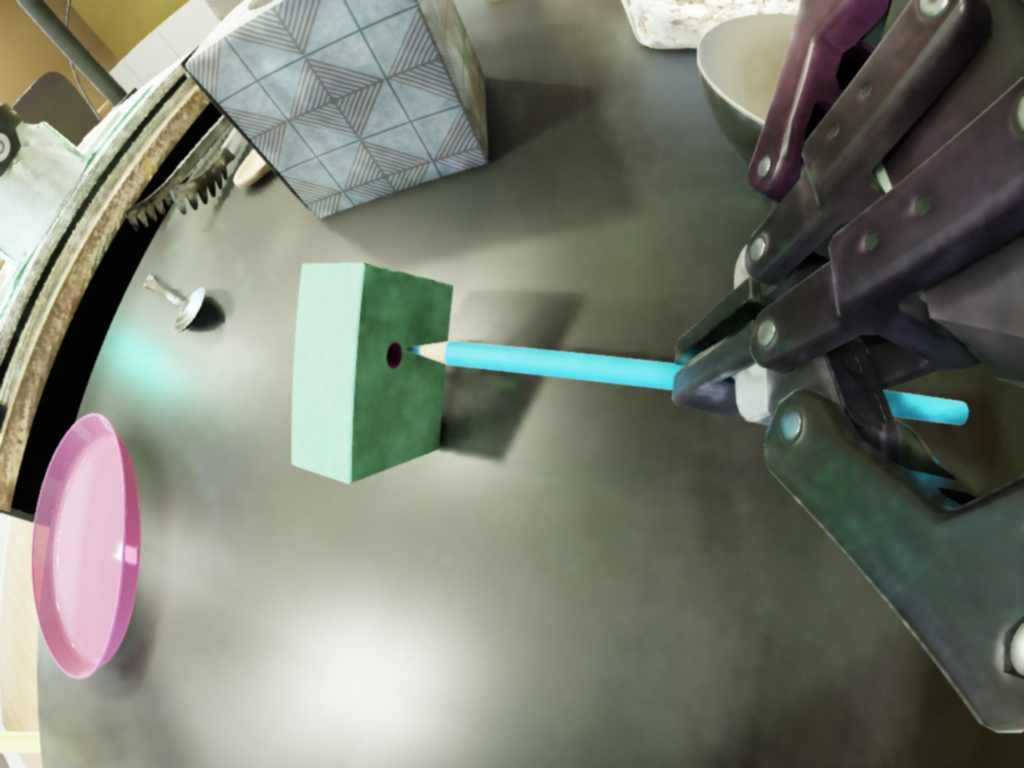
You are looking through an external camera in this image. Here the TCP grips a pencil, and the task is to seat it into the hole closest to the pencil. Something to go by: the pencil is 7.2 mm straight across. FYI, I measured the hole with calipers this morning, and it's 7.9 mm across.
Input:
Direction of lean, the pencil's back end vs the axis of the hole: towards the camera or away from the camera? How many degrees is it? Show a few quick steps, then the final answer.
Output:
Leading end at (407,349)
50 mm back along its center line: (568,365)
If it were straight, that would be at (565,368)
The difference has a component of 3.3 px away from the camera
At about 0.86 px/mm, that's 3.3 / 0.86 = 3.8 mm
Its back end leans asin(3.8 / 50) = 4° that way, so its leading end points towards the camera
Final answer: 4° away
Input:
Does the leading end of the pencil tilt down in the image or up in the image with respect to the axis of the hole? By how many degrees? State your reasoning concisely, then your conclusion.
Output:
Leading end at (407,349)
50 mm back along its center line: (568,365)
If it were straight, that would be at (565,368)
The difference has a component of 4.0 px up in the image
At about 3.69 px/mm, that's 4.0 / 3.69 = 1.1 mm
Its back end leans asin(1.1 / 50) = 1° that way, so its leading end points down in the image
Final answer: 1° down
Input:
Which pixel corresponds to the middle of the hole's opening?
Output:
(394,355)
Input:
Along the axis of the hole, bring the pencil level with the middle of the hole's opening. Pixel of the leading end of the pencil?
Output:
(396,347)
